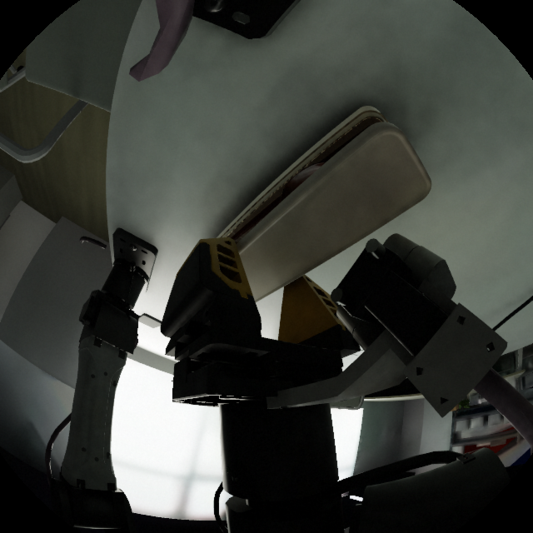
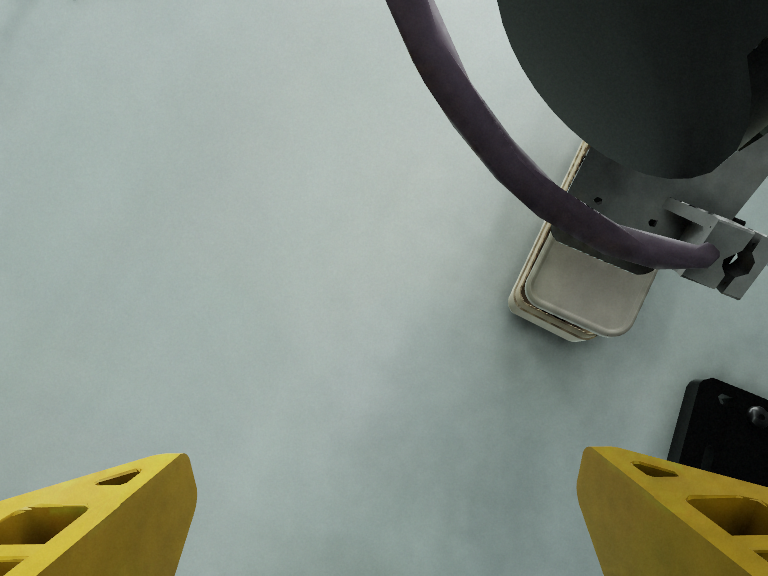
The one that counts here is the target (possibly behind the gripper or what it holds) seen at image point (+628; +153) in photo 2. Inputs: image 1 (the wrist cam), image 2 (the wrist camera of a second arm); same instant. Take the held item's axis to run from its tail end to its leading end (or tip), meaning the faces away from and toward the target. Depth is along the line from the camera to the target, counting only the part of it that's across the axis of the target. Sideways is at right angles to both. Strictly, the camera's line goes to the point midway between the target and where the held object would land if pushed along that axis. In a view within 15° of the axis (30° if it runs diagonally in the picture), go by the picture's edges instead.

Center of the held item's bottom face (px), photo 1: (264, 262)
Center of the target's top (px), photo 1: (271, 233)
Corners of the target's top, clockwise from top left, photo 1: (192, 269), (374, 108), (422, 175), (229, 288)
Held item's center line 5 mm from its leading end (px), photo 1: (264, 267)
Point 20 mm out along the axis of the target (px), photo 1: (267, 253)
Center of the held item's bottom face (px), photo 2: (659, 127)
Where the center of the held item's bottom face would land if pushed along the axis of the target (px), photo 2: (629, 156)
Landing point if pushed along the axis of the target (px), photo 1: (272, 232)
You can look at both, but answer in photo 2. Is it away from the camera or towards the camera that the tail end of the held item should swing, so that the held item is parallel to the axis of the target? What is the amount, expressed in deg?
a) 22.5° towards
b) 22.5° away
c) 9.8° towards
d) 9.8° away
d
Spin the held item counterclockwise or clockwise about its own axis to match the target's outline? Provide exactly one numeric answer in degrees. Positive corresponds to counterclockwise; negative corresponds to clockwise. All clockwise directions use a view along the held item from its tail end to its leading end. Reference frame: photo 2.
0.7
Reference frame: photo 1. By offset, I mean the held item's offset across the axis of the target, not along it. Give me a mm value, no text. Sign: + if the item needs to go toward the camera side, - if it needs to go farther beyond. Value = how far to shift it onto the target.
-2.2
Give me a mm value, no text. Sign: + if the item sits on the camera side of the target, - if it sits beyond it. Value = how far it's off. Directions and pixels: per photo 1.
2.2
